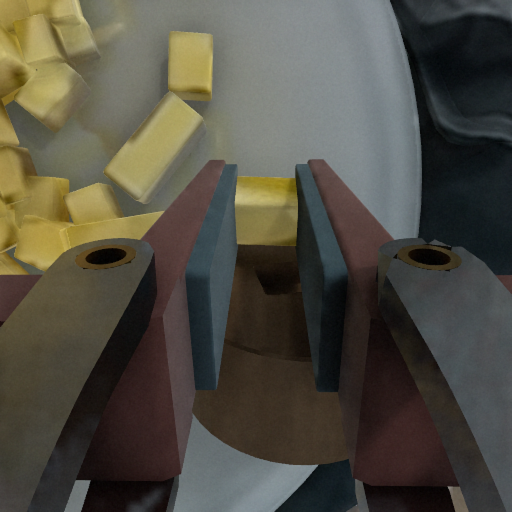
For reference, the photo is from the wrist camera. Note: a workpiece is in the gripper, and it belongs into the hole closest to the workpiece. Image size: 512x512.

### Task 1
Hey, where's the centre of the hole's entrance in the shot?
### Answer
[299, 275]
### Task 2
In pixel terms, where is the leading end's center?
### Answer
[262, 230]
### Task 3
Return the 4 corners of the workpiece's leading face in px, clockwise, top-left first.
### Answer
[224, 214], [299, 216], [302, 247], [221, 245]
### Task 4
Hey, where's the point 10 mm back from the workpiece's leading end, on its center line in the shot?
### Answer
[263, 196]
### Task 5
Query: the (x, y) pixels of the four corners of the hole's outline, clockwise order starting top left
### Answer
[251, 265], [327, 257], [350, 285], [266, 296]
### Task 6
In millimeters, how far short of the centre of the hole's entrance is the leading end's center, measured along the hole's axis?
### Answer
10 mm
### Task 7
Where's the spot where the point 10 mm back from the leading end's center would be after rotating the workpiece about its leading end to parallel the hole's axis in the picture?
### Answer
[263, 192]
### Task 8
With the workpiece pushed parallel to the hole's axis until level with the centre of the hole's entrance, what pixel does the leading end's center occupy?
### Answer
[261, 264]
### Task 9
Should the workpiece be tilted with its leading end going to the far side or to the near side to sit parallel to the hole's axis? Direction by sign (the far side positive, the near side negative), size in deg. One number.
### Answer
-12
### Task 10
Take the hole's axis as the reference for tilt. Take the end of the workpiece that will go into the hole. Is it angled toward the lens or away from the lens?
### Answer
Away from the lens
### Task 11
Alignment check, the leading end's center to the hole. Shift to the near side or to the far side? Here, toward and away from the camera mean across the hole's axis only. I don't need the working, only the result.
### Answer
near side
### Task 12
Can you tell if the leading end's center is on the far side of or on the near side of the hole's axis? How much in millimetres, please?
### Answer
5 mm to the far side
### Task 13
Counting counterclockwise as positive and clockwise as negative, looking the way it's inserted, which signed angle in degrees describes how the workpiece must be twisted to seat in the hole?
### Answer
15°
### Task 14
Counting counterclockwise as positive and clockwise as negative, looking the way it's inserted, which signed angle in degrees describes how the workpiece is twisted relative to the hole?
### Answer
-15°
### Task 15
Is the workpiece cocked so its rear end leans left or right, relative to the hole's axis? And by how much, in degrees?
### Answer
1° right
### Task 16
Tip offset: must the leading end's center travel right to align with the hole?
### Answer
yes
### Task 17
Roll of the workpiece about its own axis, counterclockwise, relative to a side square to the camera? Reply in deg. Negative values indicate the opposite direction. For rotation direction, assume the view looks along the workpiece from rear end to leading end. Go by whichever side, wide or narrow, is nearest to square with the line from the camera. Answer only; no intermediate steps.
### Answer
1
